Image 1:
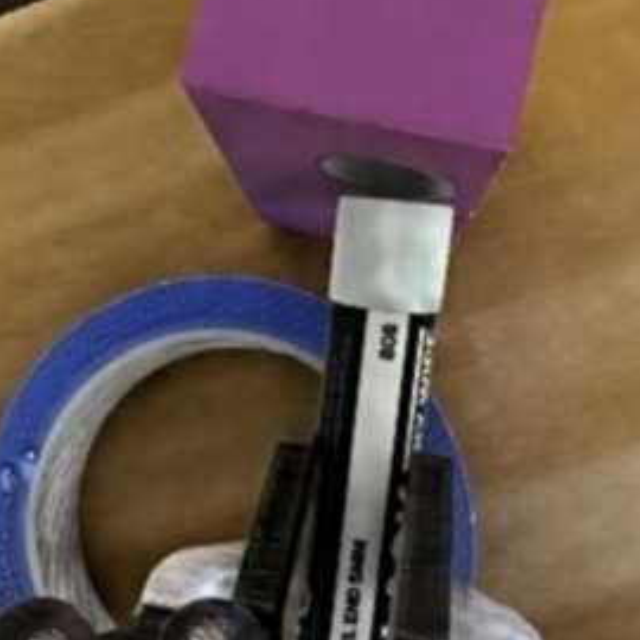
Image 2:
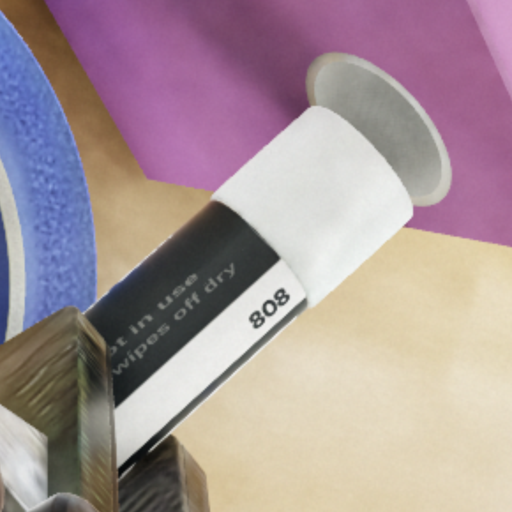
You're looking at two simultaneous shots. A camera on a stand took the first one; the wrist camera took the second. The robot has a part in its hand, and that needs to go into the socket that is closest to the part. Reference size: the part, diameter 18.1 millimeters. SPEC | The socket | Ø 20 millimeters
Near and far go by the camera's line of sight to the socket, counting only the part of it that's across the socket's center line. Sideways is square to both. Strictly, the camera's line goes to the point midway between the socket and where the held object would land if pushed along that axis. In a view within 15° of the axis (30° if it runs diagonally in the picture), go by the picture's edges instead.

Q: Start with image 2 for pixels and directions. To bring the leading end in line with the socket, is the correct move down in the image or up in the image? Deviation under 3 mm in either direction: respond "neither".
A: neither
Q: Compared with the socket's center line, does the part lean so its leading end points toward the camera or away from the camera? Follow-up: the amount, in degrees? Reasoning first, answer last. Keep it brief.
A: If it were straight, the part would be seen about 61° from end-on
It's seen about 75° from end-on
Its tail end leans 75 - 61 = 14° away from the camera, so its leading end points toward the camera
Final answer: 14° toward
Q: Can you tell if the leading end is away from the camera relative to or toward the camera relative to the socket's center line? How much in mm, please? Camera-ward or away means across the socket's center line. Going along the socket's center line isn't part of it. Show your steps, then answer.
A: Image 2: leading end at (361, 161), socket at (376, 130)
Image 1: leading end at (396, 201), socket at (383, 178)
Let g be the gap along the axis, d the offset away from image 2's camera, and s the offset downward in image 2
s ≈ 1.6 mm
In image 2 it looks 3.9 mm out along the axis: 0.87 g + 0.5 d = 3.9
In image 1 it looks 2.9 mm across the axis (right is positive): 0.53 d + 0.85 s = 2.9
Solving: g = 2.8 mm, d = 2.9 mm
Final answer: 2.9 mm away
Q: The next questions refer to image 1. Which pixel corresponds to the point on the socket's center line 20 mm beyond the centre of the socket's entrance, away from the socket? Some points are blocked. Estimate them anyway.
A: (353, 300)
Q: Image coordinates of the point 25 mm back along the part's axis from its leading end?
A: (378, 354)
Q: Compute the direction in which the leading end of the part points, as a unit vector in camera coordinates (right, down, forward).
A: [0.10, -0.99, -0.12]
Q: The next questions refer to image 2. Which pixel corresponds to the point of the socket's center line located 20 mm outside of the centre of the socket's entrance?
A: (264, 231)
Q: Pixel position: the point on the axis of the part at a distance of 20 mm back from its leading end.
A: (240, 270)
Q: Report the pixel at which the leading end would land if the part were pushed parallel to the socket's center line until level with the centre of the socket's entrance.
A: (376, 148)
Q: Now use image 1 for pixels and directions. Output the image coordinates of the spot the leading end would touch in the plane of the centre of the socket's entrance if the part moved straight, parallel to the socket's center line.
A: (400, 184)
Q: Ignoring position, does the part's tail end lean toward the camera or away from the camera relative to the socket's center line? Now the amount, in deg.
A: 12° away
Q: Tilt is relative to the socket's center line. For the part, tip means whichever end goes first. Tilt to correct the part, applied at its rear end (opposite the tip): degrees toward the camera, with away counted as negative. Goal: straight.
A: 12°
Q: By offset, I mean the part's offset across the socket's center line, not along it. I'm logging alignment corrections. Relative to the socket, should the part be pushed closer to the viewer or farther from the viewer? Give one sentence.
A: It should be pushed closer to the viewer.
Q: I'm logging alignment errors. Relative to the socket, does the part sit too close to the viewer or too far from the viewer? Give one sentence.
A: It sits too far from the viewer.
